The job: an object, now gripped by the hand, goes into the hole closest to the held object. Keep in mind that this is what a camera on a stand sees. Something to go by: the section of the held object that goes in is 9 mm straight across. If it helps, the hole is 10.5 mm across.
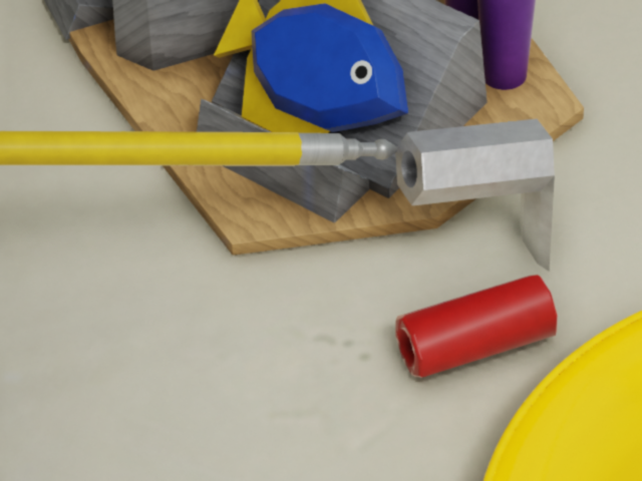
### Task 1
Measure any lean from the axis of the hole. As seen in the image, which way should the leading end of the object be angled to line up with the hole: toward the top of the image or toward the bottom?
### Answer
top
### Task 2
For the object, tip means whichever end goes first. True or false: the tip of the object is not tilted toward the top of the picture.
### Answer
True
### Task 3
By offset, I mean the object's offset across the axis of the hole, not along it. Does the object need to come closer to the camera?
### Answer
Yes.
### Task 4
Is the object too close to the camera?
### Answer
No.
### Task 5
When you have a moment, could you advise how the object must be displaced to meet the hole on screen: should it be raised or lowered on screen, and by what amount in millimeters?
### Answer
Lowered, 5.9 mm
